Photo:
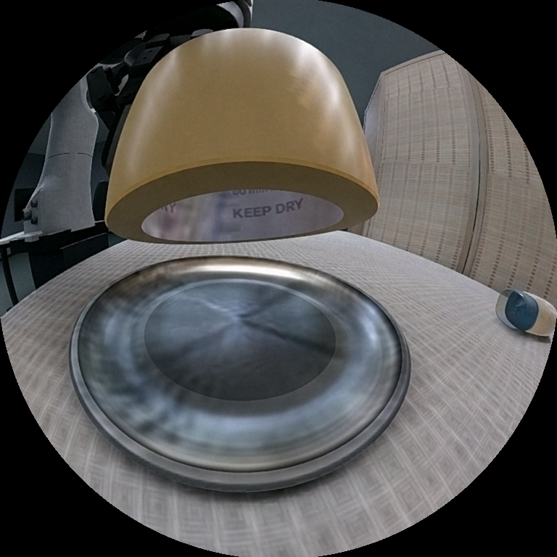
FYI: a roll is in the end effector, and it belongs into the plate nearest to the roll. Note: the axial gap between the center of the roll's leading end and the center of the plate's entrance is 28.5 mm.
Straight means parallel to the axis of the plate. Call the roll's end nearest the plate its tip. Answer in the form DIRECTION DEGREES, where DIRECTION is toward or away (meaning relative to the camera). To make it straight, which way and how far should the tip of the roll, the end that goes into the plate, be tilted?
away 18

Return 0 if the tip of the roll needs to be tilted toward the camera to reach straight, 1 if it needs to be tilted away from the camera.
1

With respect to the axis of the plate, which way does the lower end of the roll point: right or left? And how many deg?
right, 8 degrees

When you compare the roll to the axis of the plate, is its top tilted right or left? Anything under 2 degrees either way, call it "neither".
left

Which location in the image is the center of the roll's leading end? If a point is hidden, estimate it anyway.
[242, 227]

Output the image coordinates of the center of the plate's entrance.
[241, 295]

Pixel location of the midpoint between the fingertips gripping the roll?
[144, 162]

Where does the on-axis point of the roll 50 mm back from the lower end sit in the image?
[241, 125]

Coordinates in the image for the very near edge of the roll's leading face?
[233, 159]

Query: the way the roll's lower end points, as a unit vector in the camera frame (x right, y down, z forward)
[0.07, 1.00, 0.07]

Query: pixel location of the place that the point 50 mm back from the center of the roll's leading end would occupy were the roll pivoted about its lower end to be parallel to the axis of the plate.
[259, 107]

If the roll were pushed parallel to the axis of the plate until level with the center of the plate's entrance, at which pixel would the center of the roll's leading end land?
[238, 295]
